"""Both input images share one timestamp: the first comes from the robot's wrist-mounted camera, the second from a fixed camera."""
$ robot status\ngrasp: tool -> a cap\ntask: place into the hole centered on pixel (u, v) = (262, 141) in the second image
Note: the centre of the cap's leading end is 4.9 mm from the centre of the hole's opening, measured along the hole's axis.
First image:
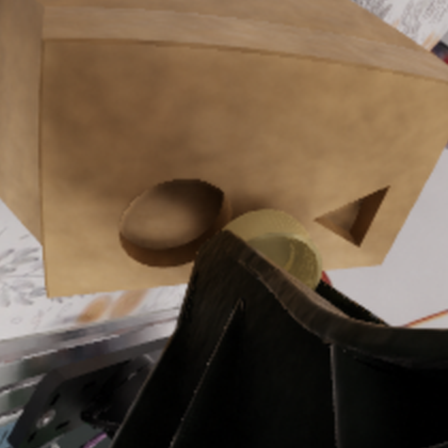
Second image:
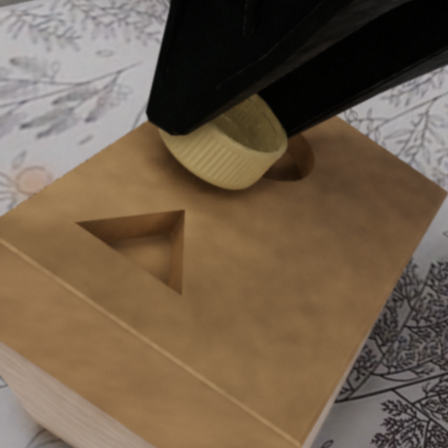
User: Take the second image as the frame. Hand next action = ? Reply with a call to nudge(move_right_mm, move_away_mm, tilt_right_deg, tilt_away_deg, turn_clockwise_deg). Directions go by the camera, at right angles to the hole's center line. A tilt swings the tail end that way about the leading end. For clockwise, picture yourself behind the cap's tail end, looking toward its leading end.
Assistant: nudge(11.9, 22.9, -11, -5, 0)
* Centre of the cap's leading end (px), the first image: (258, 251)
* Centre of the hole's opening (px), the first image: (176, 226)
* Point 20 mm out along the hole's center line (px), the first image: (195, 279)
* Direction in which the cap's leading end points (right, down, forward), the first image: [-0.32, -0.60, 0.73]
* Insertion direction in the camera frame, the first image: [-0.39, -0.72, 0.58]
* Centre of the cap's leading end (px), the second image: (206, 148)
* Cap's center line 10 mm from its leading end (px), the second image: (230, 121)
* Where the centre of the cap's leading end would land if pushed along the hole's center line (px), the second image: (198, 162)
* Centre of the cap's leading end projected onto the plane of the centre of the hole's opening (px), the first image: (252, 239)
